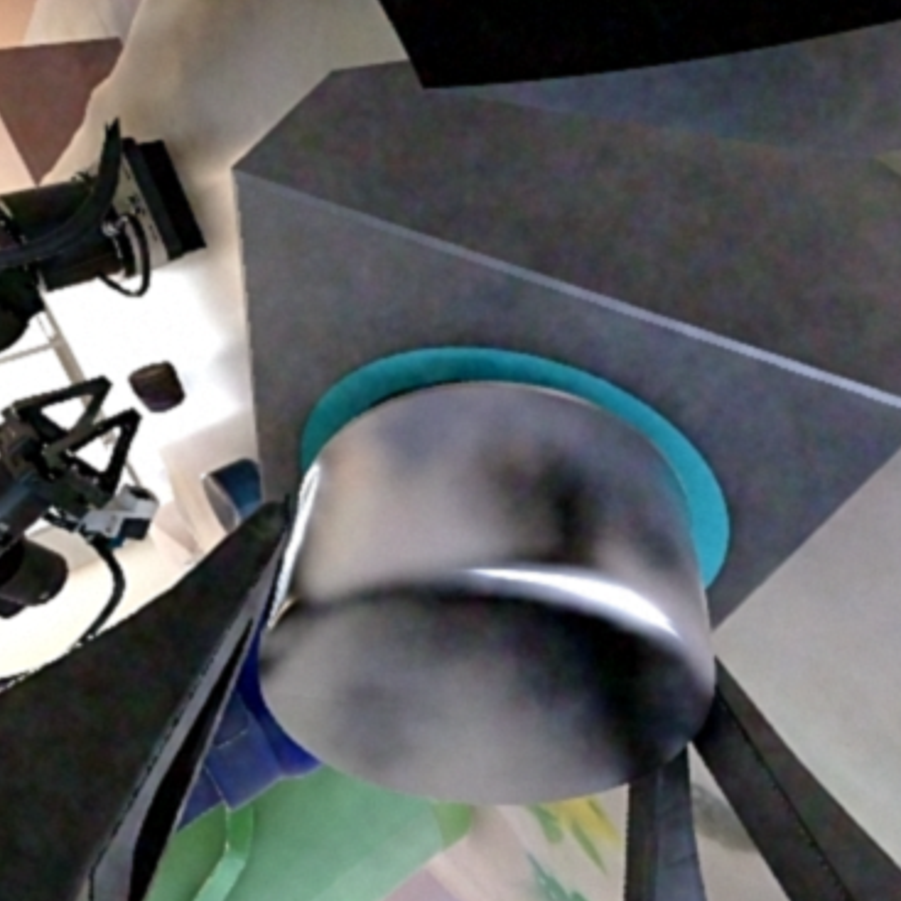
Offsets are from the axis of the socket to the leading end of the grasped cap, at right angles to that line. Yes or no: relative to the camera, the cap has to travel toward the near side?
No
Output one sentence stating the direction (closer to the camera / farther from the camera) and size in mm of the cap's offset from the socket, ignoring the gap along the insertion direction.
The cap is 7.9 mm closer to the camera.
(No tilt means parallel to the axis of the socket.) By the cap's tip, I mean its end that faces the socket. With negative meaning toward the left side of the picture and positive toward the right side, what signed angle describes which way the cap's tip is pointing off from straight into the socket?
-10°
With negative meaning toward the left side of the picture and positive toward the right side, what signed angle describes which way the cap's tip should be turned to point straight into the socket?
+10°
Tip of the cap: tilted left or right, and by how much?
Left by 10°
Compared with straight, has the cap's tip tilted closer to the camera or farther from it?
Farther from the camera.
